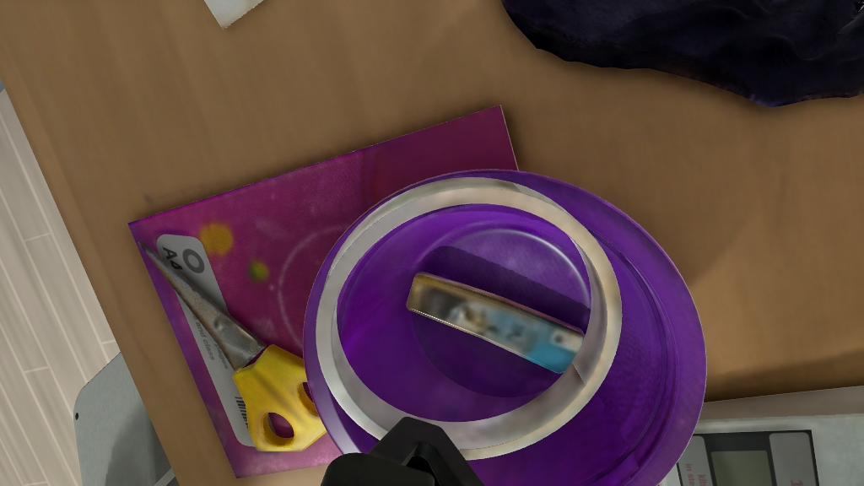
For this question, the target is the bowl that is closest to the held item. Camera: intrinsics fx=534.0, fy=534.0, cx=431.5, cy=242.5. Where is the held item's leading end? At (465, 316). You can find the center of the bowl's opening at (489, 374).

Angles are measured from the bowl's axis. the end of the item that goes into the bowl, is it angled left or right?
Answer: left
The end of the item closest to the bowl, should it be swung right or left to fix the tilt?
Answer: It should be swung right.
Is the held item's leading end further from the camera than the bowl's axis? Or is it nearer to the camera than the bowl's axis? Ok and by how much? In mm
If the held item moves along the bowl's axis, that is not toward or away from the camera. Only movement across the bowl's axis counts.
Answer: 32.3 mm nearer
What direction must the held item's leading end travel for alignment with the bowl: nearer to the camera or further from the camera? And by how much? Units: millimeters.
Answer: 32.3 mm further
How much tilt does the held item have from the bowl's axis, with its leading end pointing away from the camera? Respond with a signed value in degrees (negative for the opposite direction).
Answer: -1
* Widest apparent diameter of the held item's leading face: 286 px
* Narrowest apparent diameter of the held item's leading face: 253 px
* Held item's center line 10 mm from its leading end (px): (469, 330)
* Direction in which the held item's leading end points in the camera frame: [-0.07, -0.33, 0.94]
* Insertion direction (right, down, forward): [0.19, -0.25, 0.95]
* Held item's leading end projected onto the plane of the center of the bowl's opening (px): (473, 291)
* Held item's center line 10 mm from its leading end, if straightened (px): (461, 328)
